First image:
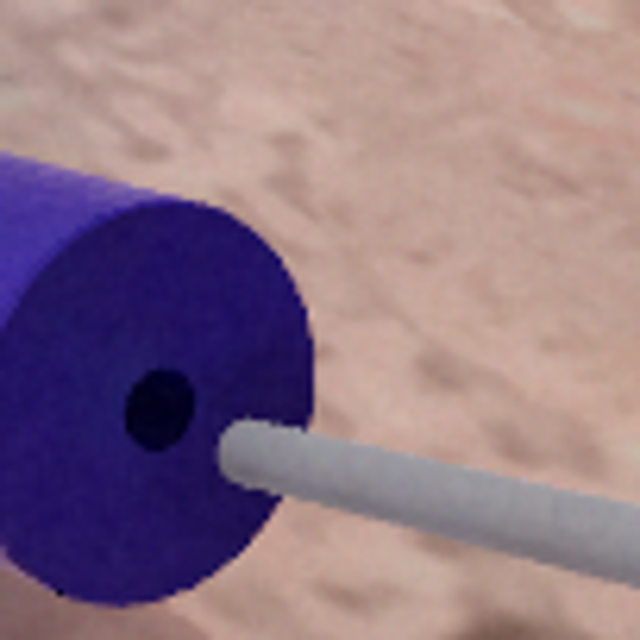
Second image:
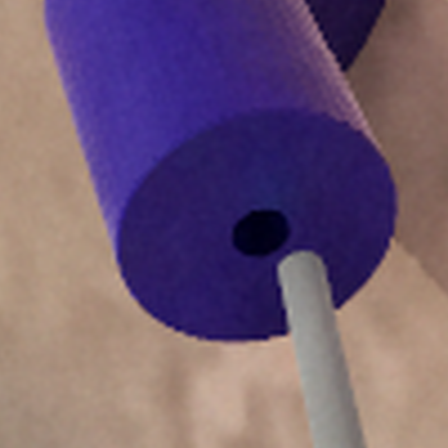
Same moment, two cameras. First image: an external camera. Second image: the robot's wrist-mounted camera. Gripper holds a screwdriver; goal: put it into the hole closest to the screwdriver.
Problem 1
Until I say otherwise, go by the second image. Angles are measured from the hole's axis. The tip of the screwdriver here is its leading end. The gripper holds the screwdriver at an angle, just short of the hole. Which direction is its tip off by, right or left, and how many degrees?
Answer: Right, 6.5 degrees
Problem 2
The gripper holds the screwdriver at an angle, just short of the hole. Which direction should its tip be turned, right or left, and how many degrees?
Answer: Left, 6.5 degrees
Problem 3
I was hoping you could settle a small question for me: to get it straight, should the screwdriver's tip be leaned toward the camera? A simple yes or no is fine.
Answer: Yes
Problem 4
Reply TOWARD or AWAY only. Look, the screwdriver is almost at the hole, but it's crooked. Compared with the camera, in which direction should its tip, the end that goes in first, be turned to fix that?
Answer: TOWARD
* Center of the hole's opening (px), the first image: [160, 409]
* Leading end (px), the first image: [245, 451]
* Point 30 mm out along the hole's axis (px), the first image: [423, 507]
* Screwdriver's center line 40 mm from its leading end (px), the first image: [615, 541]
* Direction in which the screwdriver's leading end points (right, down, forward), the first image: [-0.70, -0.18, 0.70]
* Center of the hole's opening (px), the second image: [261, 233]
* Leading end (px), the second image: [301, 269]
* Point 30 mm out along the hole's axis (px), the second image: [330, 403]
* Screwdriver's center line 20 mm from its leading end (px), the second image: [326, 384]
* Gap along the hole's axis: 8.1 mm
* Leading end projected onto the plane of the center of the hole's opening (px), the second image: [283, 227]
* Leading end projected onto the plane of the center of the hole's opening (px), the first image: [180, 427]
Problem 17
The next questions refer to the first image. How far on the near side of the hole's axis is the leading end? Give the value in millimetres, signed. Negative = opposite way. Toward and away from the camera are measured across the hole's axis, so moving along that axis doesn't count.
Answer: -2.6
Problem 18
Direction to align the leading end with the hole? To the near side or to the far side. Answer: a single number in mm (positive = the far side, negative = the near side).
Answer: -2.6
